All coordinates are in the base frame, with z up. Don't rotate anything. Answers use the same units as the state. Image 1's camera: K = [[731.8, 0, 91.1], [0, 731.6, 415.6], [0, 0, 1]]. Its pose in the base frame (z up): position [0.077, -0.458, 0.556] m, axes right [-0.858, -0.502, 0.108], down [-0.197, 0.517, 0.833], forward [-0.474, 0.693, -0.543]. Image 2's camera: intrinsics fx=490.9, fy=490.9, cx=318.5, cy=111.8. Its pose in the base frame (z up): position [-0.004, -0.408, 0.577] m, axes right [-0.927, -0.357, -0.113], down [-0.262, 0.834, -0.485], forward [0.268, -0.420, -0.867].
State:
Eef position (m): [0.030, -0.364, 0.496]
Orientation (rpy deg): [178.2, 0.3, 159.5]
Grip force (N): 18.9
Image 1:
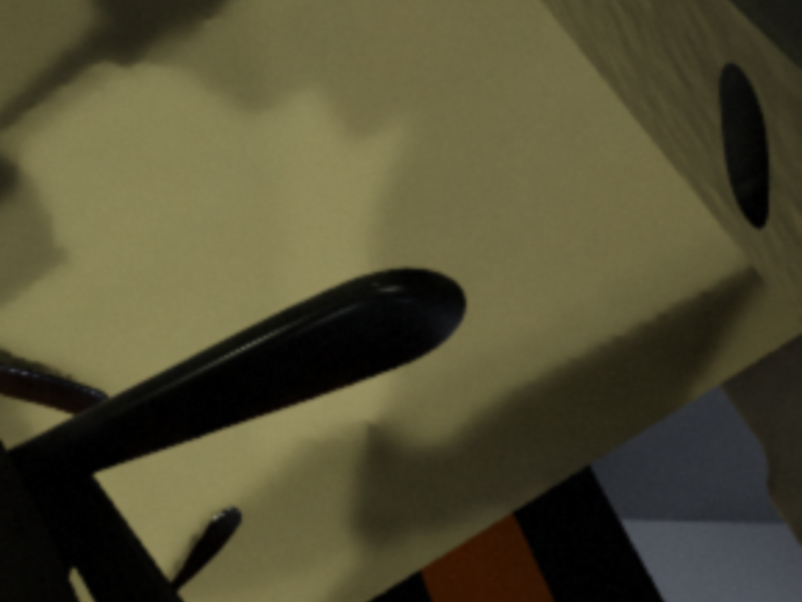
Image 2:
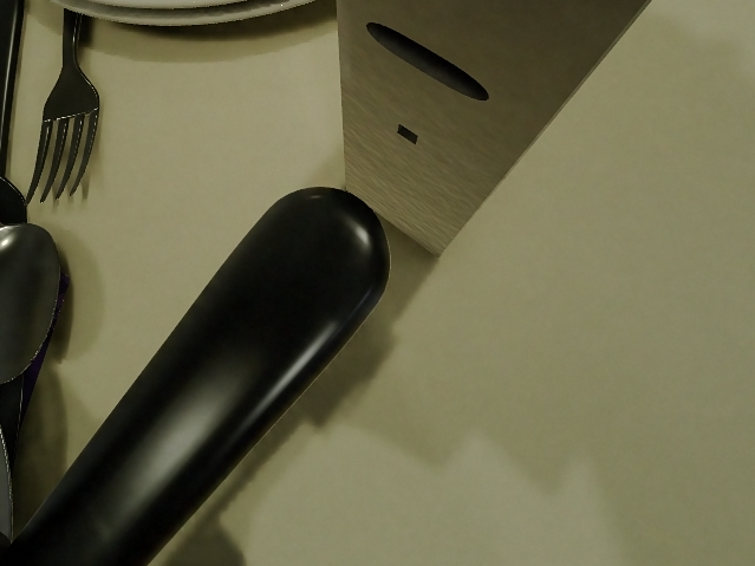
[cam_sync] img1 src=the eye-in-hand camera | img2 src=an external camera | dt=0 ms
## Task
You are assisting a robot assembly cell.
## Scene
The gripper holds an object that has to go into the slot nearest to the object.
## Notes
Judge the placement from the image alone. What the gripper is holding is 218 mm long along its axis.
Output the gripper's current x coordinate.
0.030 m
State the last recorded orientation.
[178.2, 0.3, 159.5]
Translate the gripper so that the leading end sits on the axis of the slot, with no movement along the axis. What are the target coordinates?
[0.035, -0.366, 0.500]
